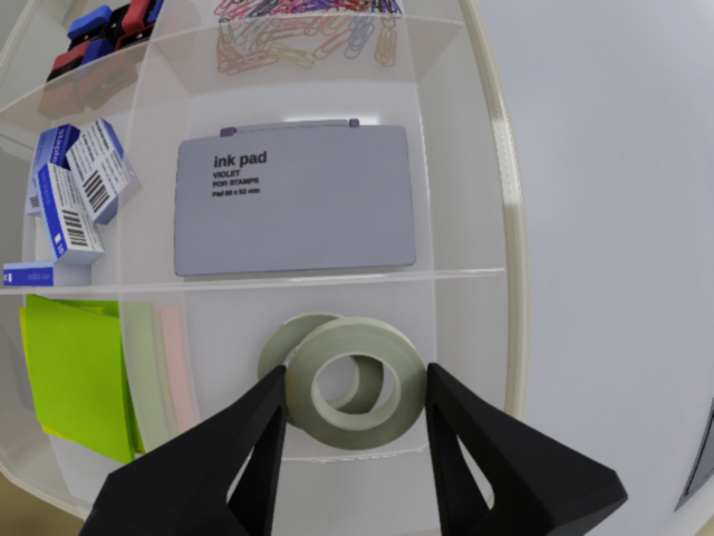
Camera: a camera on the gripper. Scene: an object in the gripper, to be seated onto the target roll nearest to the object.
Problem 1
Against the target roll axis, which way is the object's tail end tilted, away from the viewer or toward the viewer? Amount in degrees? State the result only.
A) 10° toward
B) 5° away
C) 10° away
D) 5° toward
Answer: B

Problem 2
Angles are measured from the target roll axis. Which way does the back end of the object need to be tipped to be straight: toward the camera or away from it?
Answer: The back end needs to be tipped toward the camera.

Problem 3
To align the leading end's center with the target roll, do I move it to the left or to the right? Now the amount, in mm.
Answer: 13.9 mm left

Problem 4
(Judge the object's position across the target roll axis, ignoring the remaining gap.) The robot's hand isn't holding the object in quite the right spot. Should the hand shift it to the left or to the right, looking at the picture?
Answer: It should shift it to the left.

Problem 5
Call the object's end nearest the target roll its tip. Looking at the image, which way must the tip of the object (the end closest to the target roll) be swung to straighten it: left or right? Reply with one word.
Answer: left
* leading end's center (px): (355, 381)
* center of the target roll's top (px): (320, 377)
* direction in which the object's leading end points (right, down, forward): [-0.01, -0.07, 1.00]
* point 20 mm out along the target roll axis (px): (318, 395)
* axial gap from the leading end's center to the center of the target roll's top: 6.8 mm
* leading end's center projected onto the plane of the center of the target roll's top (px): (354, 376)
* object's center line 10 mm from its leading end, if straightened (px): (357, 390)
